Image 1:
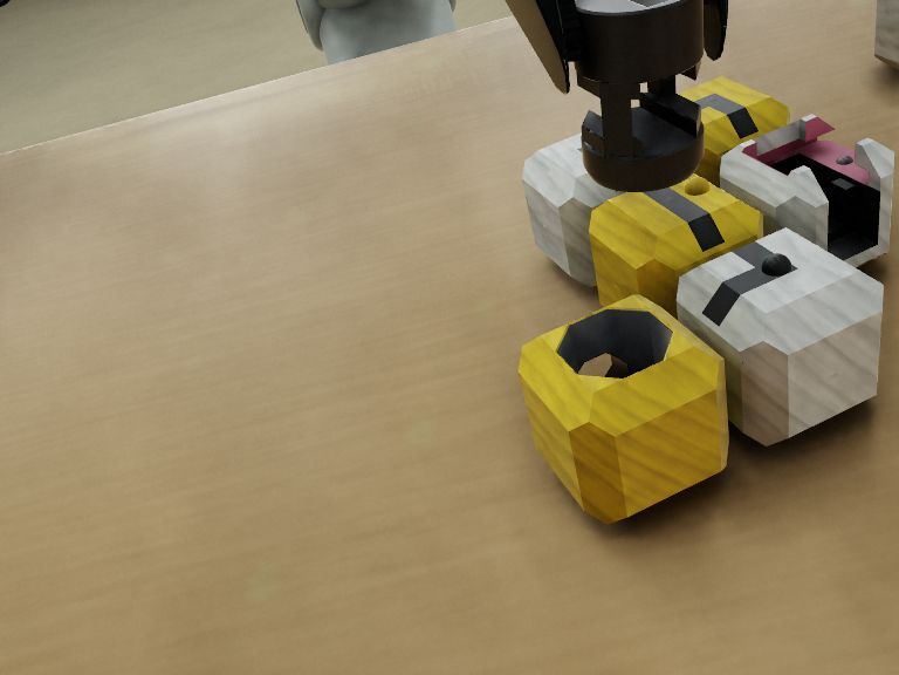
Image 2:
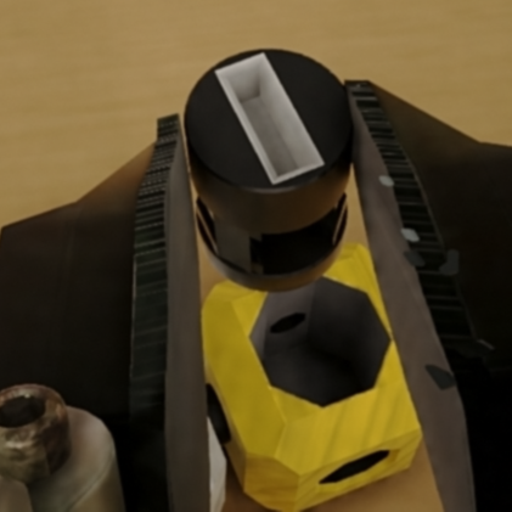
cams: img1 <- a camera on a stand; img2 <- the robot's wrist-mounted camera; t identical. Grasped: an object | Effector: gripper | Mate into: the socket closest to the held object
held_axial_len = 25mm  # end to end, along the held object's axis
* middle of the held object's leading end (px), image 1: [643, 168]
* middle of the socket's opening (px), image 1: [614, 341]
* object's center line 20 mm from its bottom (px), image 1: [636, 30]
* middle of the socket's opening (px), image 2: [319, 337]
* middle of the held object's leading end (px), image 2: [271, 231]
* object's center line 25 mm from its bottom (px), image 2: [268, 117]
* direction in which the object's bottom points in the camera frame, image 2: [0.10, 0.57, 0.81]
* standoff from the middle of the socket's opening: 30.4 mm
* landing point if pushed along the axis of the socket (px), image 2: [262, 334]
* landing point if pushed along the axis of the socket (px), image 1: [661, 334]
